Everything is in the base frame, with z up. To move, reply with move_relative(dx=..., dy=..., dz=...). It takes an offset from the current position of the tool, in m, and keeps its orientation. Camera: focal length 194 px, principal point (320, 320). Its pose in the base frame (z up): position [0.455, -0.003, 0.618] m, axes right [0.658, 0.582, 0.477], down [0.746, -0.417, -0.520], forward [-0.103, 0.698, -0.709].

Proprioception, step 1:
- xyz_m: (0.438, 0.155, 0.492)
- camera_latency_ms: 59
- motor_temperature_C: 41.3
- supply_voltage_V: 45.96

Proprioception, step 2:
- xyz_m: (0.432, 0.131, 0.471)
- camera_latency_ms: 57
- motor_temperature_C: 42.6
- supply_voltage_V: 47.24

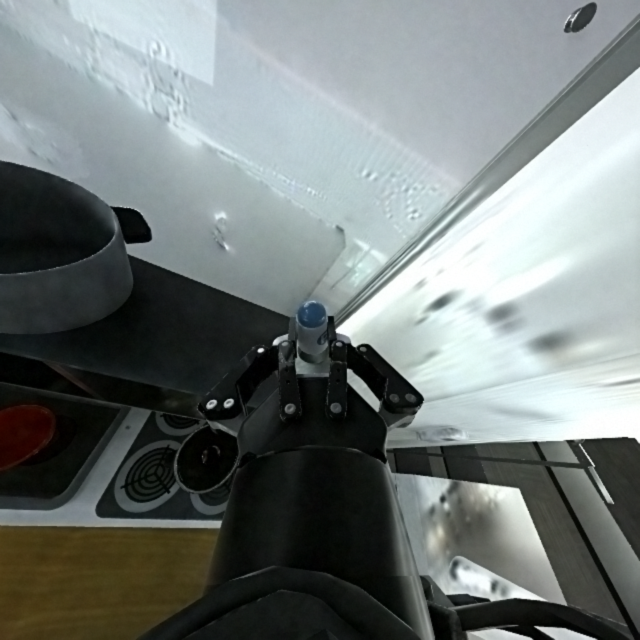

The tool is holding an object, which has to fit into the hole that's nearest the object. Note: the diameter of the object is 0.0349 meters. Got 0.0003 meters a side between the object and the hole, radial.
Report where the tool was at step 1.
(0.438, 0.155, 0.492)
